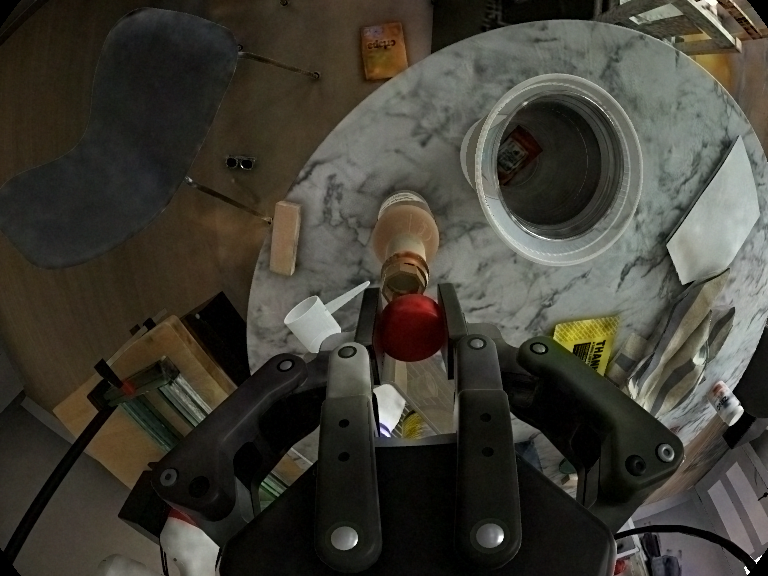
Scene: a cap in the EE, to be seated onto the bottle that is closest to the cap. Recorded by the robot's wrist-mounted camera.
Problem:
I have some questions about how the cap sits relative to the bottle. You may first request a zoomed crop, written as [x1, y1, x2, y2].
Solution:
[340, 220, 470, 350]
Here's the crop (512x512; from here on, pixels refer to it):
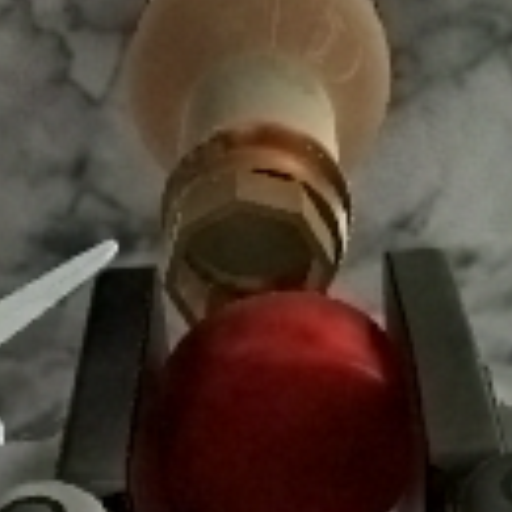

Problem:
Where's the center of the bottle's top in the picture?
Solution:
(248, 278)

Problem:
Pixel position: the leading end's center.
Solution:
(279, 395)

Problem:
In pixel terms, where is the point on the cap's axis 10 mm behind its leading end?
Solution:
(278, 449)

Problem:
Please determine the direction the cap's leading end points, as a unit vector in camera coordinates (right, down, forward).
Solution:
[0.08, -0.44, 0.90]

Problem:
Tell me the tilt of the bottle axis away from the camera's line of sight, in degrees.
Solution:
27

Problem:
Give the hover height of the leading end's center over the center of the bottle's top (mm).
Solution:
27

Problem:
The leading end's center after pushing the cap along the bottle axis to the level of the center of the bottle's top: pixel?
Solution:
(277, 279)
